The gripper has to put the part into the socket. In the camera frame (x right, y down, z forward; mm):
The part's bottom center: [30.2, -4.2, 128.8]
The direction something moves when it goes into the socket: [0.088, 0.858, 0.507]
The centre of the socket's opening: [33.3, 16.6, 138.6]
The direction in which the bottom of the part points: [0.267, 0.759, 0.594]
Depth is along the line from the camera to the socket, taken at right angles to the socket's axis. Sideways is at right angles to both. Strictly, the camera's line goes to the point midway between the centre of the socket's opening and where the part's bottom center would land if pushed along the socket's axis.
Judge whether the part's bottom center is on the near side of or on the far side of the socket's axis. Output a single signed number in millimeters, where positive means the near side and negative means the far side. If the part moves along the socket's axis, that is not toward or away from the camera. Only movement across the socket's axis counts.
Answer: -1.9

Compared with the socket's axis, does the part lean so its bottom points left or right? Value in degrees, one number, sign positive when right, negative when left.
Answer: 9

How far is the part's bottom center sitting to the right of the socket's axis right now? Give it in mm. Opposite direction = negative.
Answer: -1.5

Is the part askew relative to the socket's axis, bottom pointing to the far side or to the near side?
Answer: Far side
